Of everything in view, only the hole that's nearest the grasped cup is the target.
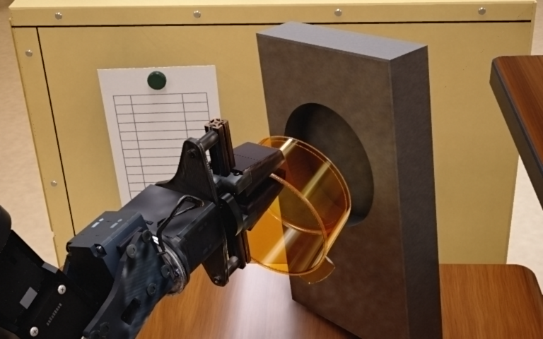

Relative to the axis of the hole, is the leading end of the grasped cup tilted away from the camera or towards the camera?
Away
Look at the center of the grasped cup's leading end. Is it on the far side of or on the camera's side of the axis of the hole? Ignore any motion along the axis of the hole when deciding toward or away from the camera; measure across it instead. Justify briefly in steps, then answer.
Leading end at (297, 185), hole at (326, 165)
Gap along the axis ≈ 21.2 mm
Pushed straight in, it lands at (321, 173)
Its miss has a component of 7.9 px away from the camera
Scale that way ≈ 0.88 px/mm
Offset = 7.9 / 0.88 = 9.0 mm
So: Far side
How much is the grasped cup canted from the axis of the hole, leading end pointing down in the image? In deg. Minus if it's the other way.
-19
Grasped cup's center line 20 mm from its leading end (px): (282, 203)
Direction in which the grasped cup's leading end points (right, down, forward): [0.51, -0.57, 0.64]
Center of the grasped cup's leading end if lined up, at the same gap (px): (302, 177)
